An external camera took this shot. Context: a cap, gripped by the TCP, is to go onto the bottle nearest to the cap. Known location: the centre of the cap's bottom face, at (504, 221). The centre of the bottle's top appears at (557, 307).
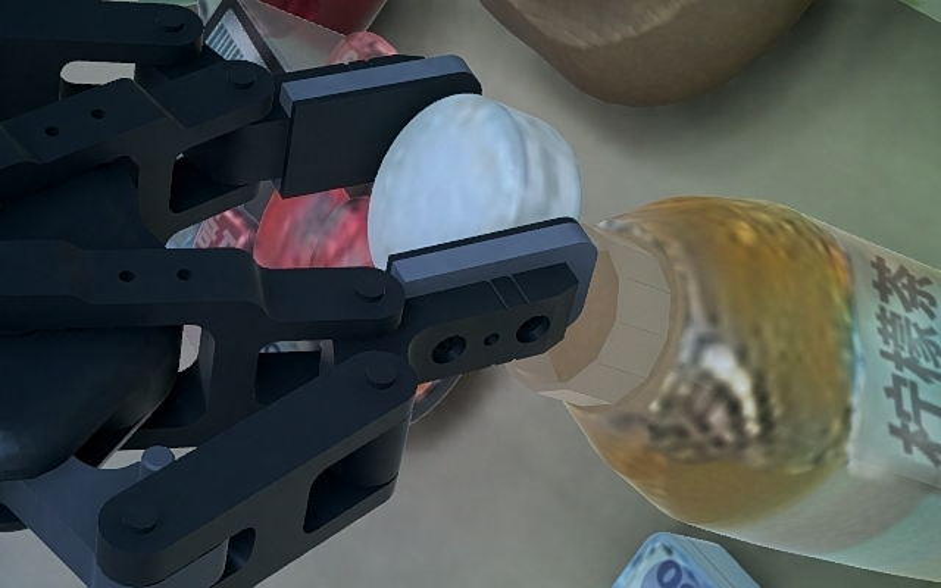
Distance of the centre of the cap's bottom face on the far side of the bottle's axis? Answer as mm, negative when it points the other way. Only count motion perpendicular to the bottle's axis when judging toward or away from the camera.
-4

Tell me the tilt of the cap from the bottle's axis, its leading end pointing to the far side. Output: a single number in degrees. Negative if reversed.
-1

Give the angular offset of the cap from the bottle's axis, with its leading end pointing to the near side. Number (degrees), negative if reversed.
+1
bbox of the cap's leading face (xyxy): [429, 119, 584, 324]
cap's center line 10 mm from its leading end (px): (465, 206)
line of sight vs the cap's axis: 47°
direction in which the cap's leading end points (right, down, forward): [0.70, 0.23, 0.67]

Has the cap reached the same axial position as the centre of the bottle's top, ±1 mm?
no
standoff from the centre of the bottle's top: 24 mm
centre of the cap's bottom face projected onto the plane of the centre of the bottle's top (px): (592, 252)
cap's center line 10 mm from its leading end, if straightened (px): (465, 207)
